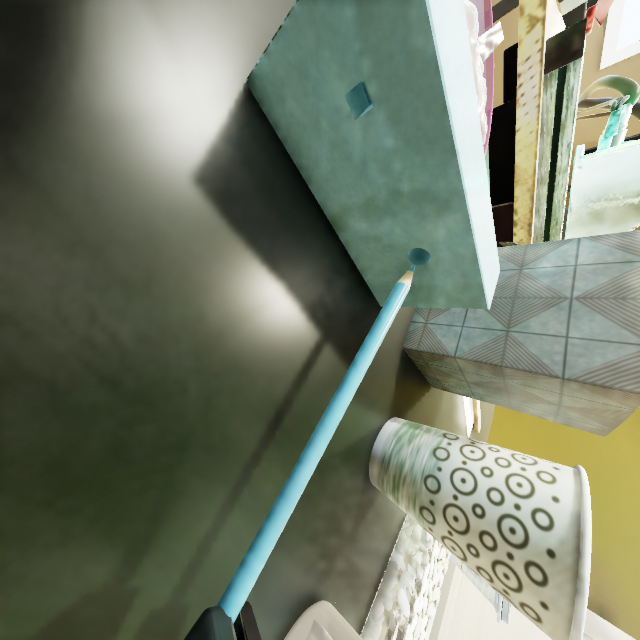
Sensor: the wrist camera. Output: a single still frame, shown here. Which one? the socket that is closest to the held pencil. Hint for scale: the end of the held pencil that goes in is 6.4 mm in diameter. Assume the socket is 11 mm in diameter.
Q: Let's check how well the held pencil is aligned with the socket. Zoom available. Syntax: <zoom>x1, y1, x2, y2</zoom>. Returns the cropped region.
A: <zoom>370, 230, 470, 330</zoom>
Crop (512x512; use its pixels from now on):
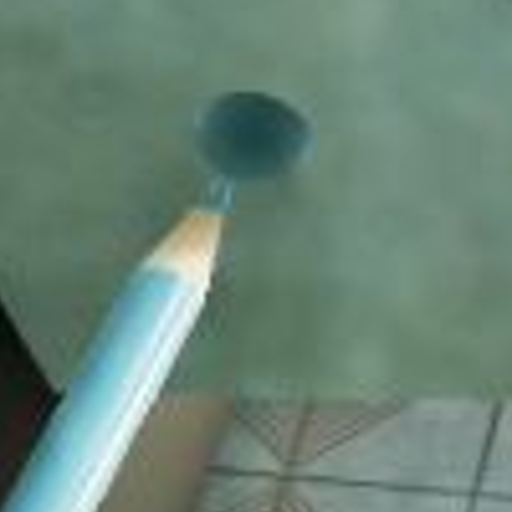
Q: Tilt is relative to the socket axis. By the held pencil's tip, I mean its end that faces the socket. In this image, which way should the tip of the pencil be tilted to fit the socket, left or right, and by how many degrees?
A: Left, 2 degrees
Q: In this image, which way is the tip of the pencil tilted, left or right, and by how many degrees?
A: Right, 2 degrees
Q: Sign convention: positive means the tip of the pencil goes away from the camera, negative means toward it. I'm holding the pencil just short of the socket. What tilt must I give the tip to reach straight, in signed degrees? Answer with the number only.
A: 5
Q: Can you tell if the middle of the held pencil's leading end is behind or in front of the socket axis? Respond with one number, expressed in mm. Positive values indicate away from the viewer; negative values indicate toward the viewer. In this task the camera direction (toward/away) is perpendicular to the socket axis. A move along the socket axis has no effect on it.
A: 0.2
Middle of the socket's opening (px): (250, 137)
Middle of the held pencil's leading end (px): (226, 179)
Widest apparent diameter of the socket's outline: 117 px
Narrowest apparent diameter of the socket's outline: 86 px
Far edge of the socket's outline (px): (232, 176)
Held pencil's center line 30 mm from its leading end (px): (93, 425)
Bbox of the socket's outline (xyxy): [194, 92, 310, 180]
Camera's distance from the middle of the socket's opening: 13.0 cm
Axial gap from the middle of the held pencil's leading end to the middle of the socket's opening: 6.1 mm
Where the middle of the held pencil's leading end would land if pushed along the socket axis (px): (246, 137)
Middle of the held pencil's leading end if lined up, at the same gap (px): (230, 179)
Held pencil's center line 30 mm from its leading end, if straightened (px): (111, 416)
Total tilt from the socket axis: 5°
